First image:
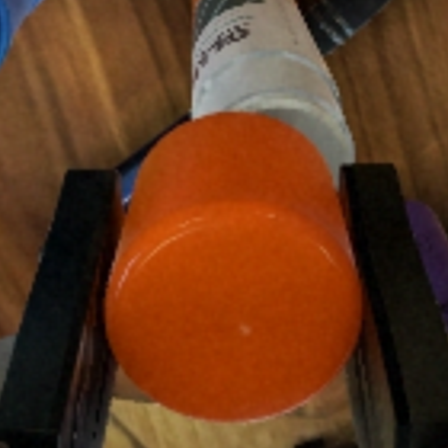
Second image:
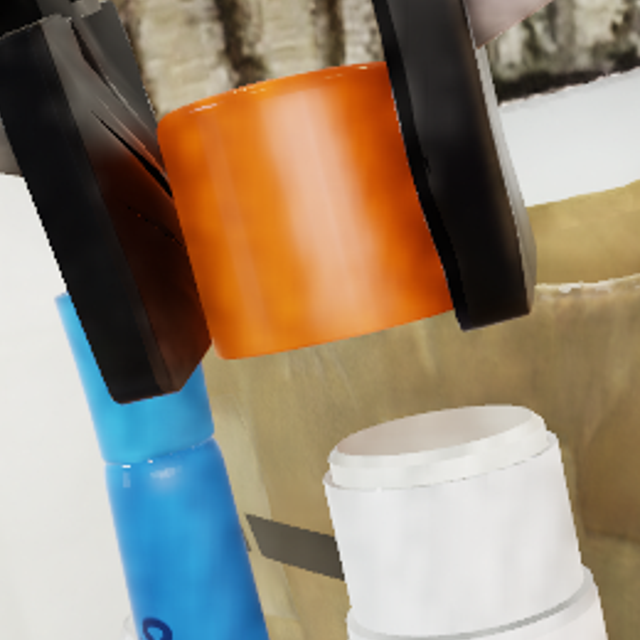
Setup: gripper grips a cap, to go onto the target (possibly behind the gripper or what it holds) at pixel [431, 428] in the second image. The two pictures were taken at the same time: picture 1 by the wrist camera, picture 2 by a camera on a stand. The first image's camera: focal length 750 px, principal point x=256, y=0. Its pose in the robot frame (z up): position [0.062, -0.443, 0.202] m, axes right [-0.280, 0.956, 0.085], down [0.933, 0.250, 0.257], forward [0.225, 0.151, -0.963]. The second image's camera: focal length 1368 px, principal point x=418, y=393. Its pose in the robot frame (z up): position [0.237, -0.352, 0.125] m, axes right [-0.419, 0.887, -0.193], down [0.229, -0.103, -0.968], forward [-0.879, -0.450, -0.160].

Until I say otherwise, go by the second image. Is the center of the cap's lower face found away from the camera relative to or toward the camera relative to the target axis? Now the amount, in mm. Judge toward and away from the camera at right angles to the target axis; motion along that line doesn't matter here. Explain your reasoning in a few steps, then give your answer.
The second image: leading end at x=345, y=328, target at x=431, y=428
The first image: leading end at x=234, y=203, target at x=277, y=170
Let g be the gap along the axis, d the offset away from the second image's camera, and s the offset to the right in the second image
s ≈ -6.8 mm
In the second image it looks 12.0 mm out along the axis: 0.98 g + 0.19 d = 12.0
In the first image it looks 2.9 mm out along the axis: 0.48 g - 0.88 d + 0.01 s = 2.9
Solving: g = 11.7 mm, d = 3.0 mm
Final answer: 3.0 mm away

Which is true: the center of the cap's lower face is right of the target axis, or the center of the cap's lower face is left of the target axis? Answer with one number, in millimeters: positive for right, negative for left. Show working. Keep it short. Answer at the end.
Leading end at x=345, y=328, target at x=431, y=428
Gap along the axis ≈ 11.7 mm
Pushed straight on, it lands at x=367, y=436
Its miss has a component of 64.6 px left
Scale that way ≈ 9.5 px/mm
Offset = 64.6 / 9.5 = 6.8 mm
Final answer: -6.8

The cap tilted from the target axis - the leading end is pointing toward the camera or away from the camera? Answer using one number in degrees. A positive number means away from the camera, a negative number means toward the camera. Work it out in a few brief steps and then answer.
If it were straight, the cap would be seen about 84° from end-on
It's seen about 86° from end-on
Its back end leans 86 - 84 = 2° away from the camera, so its leading end points toward the camera
Final answer: -2
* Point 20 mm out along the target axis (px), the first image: x=295, y=245
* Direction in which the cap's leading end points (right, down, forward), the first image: [-0.05, -0.23, 0.97]
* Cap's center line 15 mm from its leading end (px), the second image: x=312, y=187
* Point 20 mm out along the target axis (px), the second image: x=394, y=239
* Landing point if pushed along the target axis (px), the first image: x=230, y=163

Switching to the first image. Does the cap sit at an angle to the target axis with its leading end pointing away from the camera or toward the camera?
Away
